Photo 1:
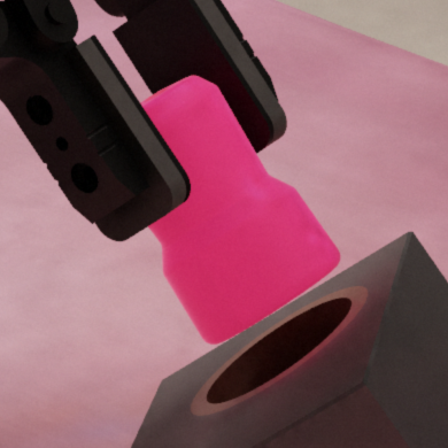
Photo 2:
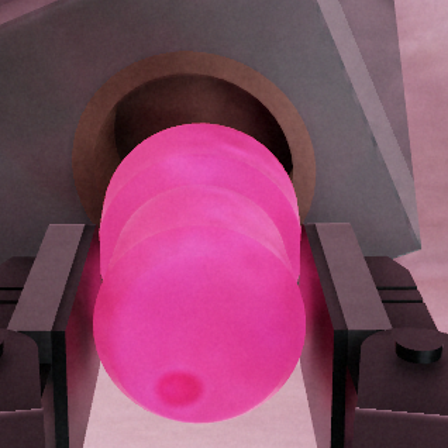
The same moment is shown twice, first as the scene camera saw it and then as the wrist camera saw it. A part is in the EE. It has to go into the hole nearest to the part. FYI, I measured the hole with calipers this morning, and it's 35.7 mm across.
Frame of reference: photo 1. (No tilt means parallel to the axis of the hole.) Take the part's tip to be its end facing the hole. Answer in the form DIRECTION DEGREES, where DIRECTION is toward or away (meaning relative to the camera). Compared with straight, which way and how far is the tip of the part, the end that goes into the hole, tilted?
toward 9
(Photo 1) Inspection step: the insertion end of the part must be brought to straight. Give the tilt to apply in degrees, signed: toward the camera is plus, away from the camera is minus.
-9°
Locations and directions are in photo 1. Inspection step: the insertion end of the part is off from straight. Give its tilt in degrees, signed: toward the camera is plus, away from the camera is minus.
9°
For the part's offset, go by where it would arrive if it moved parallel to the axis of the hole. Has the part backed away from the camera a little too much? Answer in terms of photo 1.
No
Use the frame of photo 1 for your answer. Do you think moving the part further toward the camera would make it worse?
Yes
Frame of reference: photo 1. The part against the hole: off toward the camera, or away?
toward the camera
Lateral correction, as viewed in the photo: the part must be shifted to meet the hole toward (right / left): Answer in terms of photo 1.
Left
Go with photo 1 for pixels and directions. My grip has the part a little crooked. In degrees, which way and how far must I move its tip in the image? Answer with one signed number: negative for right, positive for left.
-2°
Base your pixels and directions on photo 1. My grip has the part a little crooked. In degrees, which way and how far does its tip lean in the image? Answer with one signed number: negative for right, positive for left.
2°
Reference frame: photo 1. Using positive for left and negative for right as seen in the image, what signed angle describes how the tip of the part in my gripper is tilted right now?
2°
